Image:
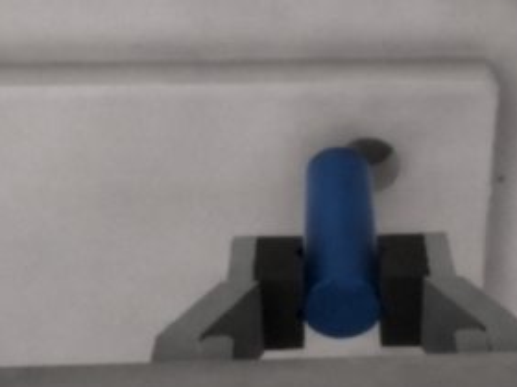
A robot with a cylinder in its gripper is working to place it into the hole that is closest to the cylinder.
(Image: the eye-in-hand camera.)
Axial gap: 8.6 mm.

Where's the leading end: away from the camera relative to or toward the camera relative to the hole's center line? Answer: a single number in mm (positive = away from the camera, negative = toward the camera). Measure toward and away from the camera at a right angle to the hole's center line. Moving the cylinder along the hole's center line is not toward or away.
-4
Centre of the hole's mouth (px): [366, 166]
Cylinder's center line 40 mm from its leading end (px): [342, 280]
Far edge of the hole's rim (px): [367, 194]
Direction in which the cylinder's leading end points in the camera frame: [-0.05, -0.50, 0.86]
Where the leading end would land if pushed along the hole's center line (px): [337, 155]
